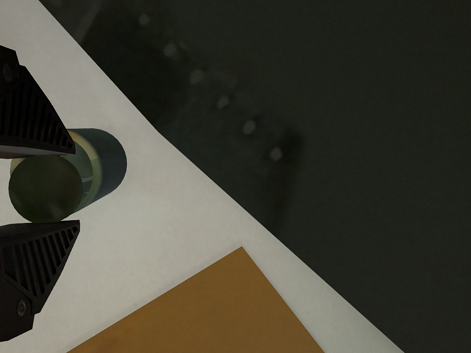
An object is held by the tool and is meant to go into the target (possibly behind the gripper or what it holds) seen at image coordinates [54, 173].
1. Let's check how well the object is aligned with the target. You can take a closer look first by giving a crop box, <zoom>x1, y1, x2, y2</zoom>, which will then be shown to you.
<zoom>0, 80, 210, 290</zoom>
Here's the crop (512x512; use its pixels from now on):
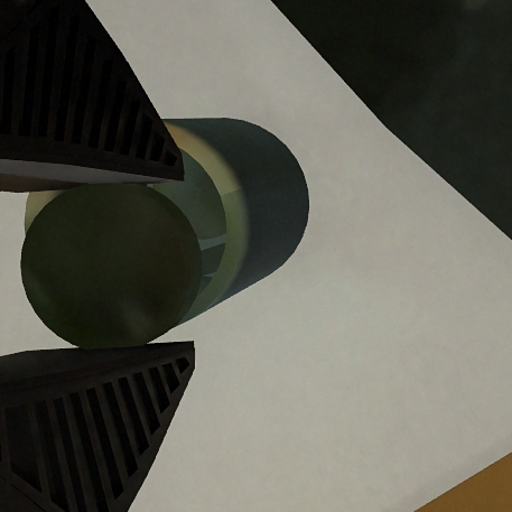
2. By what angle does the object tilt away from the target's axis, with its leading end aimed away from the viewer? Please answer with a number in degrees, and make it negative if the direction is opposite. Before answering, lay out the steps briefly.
If it were straight, the object would be seen about 19° from end-on
It's seen about 22° from end-on
Its tail end leans 22 - 19 = 3° away from the viewer, so its leading end points toward the viewer
So: -3
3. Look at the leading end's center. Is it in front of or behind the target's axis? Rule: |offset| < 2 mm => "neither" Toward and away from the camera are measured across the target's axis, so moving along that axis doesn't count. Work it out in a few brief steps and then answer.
Leading end at [120, 263], target at [132, 227]
Gap along the axis ≈ 25.7 mm
Pushed straight in, it lands at [168, 246]
Its miss has a component of 28.4 px toward the viewer
Scale that way ≈ 5.68 px/mm
Offset = 28.4 / 5.68 = 5.0 mm
So: In front
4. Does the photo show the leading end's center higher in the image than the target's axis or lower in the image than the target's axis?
Lower
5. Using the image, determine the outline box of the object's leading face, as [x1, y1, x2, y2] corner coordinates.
[37, 179, 203, 344]
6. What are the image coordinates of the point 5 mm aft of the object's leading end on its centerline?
[108, 267]
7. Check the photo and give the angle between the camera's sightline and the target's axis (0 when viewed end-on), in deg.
18 deg
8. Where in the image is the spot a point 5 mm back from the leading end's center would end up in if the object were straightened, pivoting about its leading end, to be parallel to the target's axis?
[109, 266]
